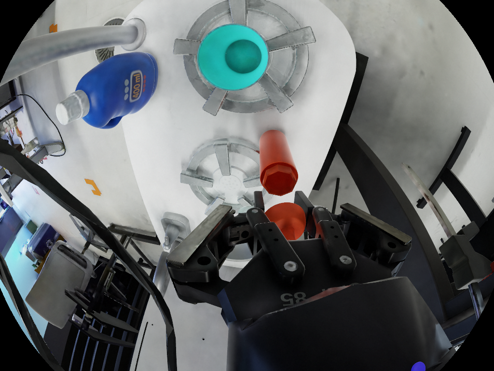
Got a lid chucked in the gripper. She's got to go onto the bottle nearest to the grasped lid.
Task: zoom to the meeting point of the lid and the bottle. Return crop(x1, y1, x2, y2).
crop(220, 150, 340, 270)
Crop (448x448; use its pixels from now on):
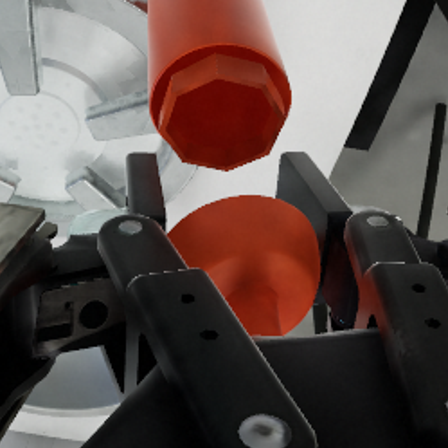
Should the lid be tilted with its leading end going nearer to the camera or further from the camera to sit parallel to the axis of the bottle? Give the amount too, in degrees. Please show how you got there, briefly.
Leading end at (236, 262)
20 mm back along its center line: (254, 330)
If it were straight, that would be at (240, 342)
The difference has a component of 9.0 px nearer to the camera
At about 2.8 px/mm, that's 9.0 / 2.8 = 3.2 mm
Its tail end leans asin(3.2 / 20) = 9° that way, so its leading end points further from the camera
Answer: 9 degrees nearer
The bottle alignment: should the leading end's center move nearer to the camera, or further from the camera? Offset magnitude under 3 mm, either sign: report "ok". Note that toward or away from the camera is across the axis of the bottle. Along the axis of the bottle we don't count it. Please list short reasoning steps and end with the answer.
Leading end at (236, 262), bottle at (222, 125)
Gap along the axis ≈ 30.2 mm
Pushed straight on, it lands at (230, 164)
Its miss has a component of 40.0 px further from the camera
Scale that way ≈ 3.18 px/mm
Offset = 40.0 / 3.18 = 12.6 mm
Answer: nearer
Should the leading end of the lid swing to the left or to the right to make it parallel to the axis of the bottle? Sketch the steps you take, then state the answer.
Leading end at (236, 262)
20 mm back along its center line: (254, 330)
If it were straight, that would be at (240, 342)
The difference has a component of 14.5 px to the right
At about 5.2 px/mm, that's 14.5 / 5.2 = 2.8 mm
Its tail end leans asin(2.8 / 20) = 8° that way, so its leading end points to the left
Answer: right
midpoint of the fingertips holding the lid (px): (214, 186)
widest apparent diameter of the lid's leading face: 166 px
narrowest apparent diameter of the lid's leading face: 122 px
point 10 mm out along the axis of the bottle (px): (224, 154)
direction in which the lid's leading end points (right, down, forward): [-0.02, -0.50, 0.87]
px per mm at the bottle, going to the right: 4.3
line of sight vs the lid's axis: 43 degrees
